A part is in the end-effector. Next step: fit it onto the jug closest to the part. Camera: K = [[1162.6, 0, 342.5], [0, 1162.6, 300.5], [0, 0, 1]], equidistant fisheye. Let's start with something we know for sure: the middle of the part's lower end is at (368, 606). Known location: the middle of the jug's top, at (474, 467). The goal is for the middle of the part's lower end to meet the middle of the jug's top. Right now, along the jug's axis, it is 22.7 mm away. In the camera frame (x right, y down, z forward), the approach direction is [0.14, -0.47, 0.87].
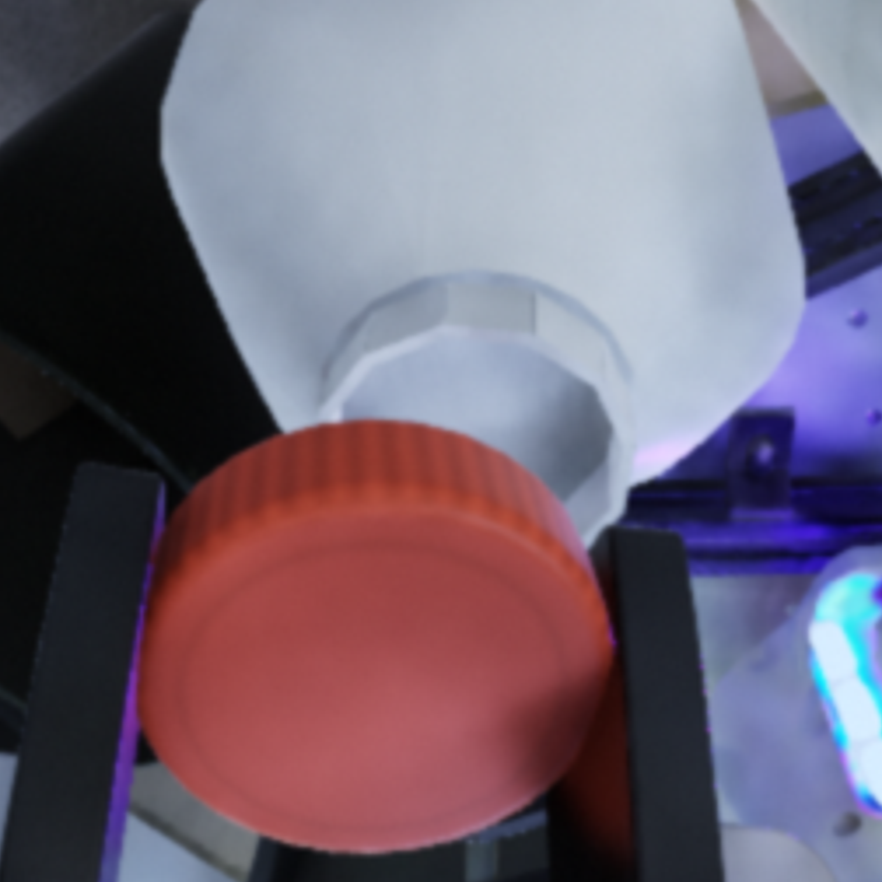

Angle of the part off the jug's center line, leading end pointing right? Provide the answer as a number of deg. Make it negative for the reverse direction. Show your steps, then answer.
Leading end at (368, 606)
10 mm back along its center line: (372, 678)
If it were straight, that would be at (352, 687)
The difference has a component of 18.2 px right
At about 12.07 px/mm, that's 18.2 / 12.07 = 1.5 mm
Its rear end leans asin(1.5 / 10) = 9° that way, so its leading end points left
Answer: -9

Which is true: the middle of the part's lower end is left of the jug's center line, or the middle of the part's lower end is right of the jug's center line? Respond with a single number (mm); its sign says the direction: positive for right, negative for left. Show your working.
Leading end at (368, 606), jug at (474, 467)
Gap along the axis ≈ 22.7 mm
Pushed straight on, it lands at (395, 459)
Its miss has a component of 79.3 px left
Scale that way ≈ 9.52 px/mm
Offset = 79.3 / 9.52 = 8.3 mm
Answer: -8.3

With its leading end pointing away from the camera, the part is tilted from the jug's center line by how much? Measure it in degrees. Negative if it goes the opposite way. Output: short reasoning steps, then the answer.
Leading end at (368, 606)
10 mm back along its center line: (372, 678)
If it were straight, that would be at (352, 687)
The difference has a component of 10.1 px toward the camera
At about 8.0 px/mm, that's 10.1 / 8.0 = 1.3 mm
Its rear end leans asin(1.3 / 10) = 7° that way, so its leading end points away from the camera
Answer: 7
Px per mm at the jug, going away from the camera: 7.7
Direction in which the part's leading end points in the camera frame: [-0.02, -0.37, 0.93]
